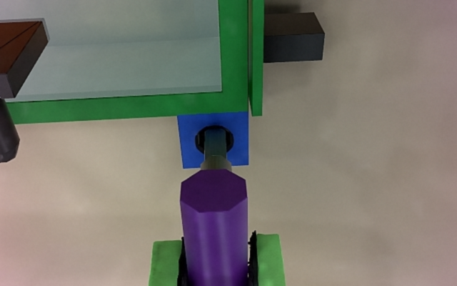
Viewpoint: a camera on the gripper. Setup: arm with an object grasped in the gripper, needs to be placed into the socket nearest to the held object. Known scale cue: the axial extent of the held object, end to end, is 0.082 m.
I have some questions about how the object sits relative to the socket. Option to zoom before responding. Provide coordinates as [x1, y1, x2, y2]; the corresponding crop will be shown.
[150, 60, 270, 180]
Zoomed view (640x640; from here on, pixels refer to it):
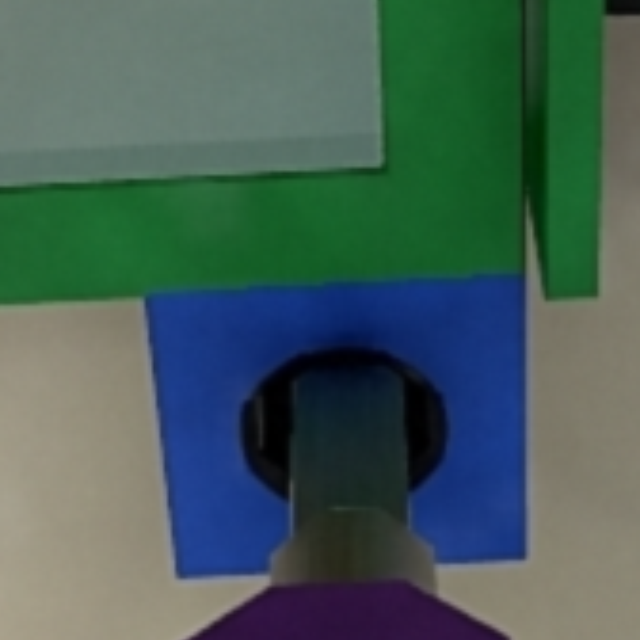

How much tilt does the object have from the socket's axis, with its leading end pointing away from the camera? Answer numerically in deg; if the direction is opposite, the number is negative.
3.2

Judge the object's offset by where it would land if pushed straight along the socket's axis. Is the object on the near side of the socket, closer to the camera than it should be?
Yes

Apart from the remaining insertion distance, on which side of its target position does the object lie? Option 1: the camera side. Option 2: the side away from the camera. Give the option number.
1
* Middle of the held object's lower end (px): (348, 399)
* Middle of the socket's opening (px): (344, 432)
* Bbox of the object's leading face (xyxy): [299, 357, 397, 440]
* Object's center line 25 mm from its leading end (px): (354, 606)
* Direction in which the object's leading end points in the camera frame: [-0.04, -0.56, 0.83]
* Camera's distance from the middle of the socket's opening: 18.9 cm
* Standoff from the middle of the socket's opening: 2 mm
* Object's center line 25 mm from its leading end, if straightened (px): (358, 622)
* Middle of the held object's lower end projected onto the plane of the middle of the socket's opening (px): (348, 385)
